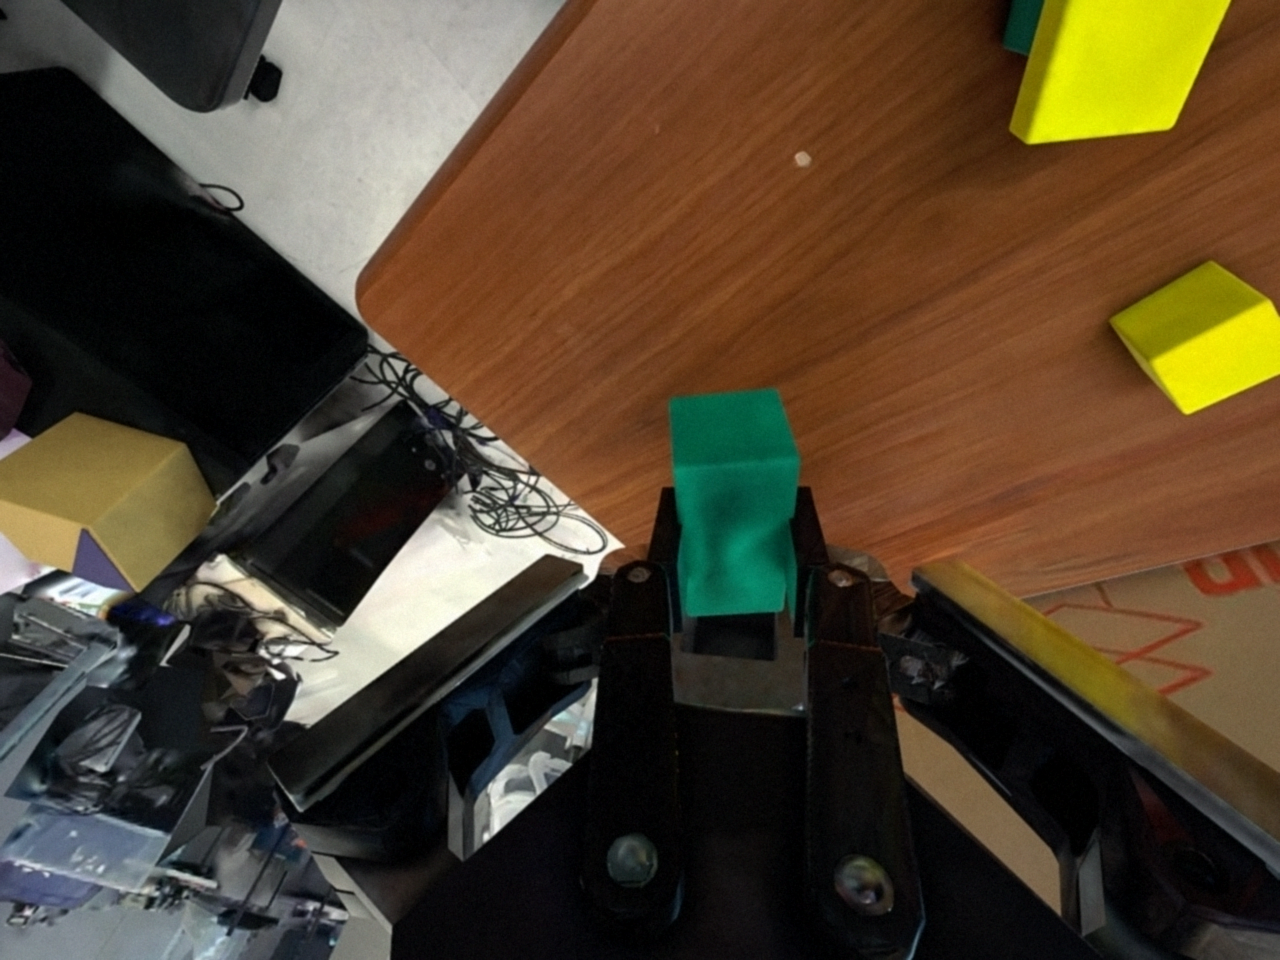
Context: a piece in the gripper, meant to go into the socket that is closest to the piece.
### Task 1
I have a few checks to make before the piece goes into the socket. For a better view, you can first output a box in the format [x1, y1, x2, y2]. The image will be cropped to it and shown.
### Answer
[550, 320, 930, 700]
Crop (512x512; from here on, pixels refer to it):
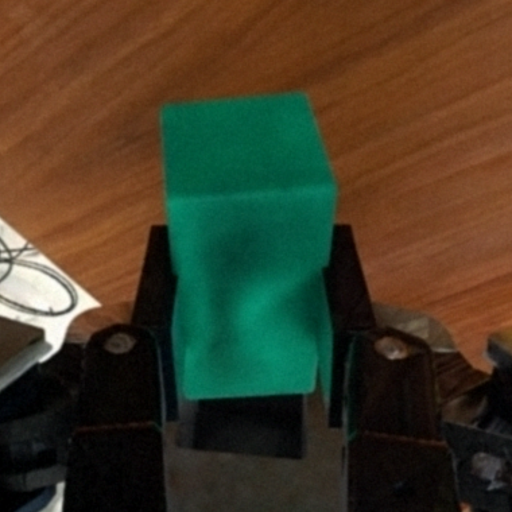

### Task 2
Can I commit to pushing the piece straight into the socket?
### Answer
Not yet. Turn the piece 10 degrees clockwise, as seen from its back end. Then push it straight in.

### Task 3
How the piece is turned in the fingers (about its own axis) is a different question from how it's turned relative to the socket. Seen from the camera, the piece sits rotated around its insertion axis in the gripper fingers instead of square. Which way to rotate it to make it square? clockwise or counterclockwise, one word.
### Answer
clockwise

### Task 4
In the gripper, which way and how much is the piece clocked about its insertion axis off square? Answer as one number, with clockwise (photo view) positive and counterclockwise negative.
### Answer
-6°

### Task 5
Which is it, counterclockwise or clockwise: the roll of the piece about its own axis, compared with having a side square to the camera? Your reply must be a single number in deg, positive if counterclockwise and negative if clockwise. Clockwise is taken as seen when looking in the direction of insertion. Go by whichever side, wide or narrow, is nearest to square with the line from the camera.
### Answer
6
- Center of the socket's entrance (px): (243, 395)
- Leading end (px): (241, 344)
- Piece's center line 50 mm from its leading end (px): (241, 183)
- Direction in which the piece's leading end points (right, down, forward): [0.11, 0.73, 0.67]
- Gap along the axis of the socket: 21.9 mm
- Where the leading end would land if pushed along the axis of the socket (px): (243, 396)
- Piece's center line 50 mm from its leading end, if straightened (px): (236, 184)
